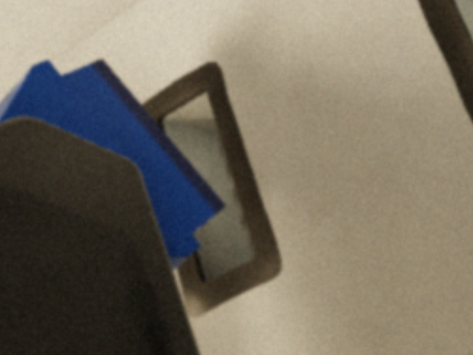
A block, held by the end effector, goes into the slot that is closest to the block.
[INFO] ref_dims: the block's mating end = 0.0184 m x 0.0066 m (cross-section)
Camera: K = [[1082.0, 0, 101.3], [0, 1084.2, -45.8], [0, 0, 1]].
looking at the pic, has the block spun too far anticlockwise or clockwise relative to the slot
anticlockwise

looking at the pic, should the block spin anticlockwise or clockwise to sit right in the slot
clockwise

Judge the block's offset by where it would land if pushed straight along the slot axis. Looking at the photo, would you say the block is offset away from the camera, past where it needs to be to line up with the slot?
No

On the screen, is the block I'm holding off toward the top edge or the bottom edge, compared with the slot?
top

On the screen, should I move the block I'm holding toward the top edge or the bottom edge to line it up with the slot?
bottom

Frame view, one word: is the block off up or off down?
up

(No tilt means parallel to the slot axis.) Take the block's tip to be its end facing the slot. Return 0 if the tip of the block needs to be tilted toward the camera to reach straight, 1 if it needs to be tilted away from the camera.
0

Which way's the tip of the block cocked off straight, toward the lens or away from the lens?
Away

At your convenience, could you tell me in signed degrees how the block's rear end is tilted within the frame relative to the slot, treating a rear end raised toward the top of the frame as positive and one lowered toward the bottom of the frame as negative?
-23°

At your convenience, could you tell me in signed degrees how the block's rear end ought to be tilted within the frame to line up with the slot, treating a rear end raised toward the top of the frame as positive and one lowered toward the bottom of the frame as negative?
+23°

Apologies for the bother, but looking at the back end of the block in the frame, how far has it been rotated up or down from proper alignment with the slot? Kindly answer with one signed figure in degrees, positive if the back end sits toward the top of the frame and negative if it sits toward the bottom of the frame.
-23°
